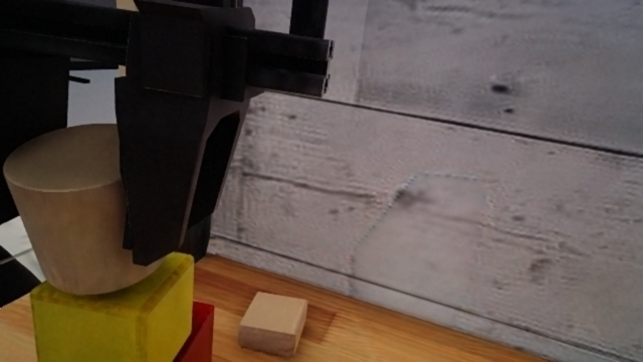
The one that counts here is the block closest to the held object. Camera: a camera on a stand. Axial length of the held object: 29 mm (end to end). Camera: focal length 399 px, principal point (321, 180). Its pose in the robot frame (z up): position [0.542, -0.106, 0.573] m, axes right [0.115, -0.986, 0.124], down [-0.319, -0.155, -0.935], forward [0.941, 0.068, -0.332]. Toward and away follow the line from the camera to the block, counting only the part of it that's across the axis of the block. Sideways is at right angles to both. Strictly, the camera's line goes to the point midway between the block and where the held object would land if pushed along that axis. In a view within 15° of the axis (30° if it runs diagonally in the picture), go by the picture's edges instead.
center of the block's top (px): (120, 268)
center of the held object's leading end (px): (110, 250)
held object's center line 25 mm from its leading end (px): (89, 167)
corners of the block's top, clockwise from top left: (25, 291), (103, 235), (194, 251), (142, 312)
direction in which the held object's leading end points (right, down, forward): [-0.10, 0.83, 0.55]
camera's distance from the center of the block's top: 12.1 cm
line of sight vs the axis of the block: 58.3°
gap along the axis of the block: 0.007 m
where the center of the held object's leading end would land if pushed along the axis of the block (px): (111, 274)
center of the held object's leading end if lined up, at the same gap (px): (119, 246)
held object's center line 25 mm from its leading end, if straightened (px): (104, 156)

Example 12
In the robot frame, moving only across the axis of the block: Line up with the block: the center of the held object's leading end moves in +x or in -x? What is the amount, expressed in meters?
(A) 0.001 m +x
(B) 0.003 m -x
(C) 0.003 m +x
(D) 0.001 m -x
C

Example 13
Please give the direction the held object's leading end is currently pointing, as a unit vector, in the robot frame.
[0.24, 0.01, -0.97]

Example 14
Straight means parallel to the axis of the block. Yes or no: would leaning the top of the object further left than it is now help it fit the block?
no

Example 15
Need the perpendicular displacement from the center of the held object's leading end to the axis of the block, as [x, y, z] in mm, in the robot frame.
[2.7, -0.7, 0.0]

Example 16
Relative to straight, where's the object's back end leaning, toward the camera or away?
It's leaning toward the camera.

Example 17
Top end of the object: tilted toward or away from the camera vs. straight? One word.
toward

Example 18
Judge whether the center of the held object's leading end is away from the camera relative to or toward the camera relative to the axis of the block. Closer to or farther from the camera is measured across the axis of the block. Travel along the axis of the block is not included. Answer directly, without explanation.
toward

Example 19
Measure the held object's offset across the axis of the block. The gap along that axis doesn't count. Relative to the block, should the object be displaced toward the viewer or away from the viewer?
Away from the viewer
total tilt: 13.8°
